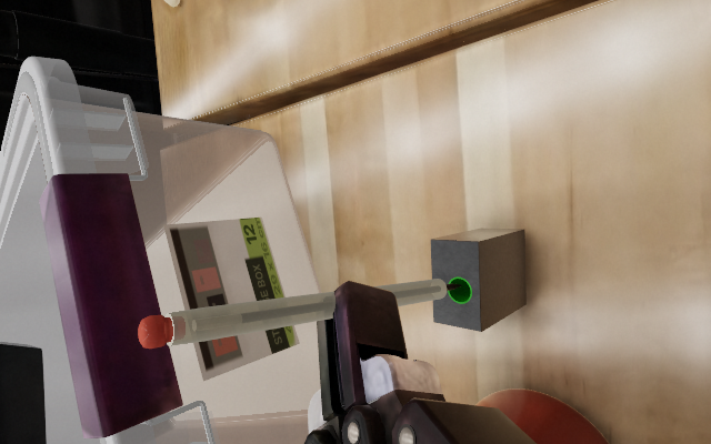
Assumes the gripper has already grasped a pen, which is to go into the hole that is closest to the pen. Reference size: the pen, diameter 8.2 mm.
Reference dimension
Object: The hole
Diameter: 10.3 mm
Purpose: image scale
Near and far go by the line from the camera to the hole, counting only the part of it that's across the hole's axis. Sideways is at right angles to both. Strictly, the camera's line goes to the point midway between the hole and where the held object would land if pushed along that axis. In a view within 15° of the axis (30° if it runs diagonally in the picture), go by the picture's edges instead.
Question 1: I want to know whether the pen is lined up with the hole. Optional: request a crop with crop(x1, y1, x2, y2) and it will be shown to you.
crop(400, 210, 520, 330)
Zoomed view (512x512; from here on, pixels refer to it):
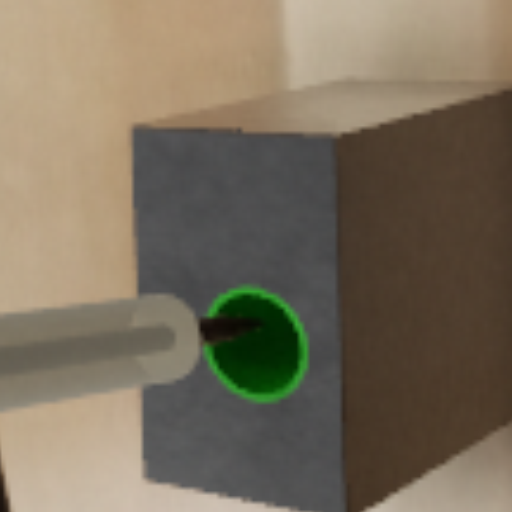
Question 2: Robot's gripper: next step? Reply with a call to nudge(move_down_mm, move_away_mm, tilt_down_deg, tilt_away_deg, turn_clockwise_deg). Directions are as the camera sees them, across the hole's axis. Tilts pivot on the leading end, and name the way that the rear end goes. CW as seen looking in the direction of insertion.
nudge(1.7, 1.8, 8, -2, 0)
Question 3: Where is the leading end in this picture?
(260, 323)
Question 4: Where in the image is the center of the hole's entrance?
(254, 344)
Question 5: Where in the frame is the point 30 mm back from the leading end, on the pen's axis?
(69, 351)
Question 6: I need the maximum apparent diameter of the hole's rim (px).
106 px
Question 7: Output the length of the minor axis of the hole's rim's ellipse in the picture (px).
87 px
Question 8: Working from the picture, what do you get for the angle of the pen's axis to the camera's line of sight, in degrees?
34°
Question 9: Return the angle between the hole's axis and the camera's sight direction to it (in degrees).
32°
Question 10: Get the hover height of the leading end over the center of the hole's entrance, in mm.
0.2 mm
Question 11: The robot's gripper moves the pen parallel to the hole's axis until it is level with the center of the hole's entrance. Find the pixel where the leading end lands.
(261, 322)
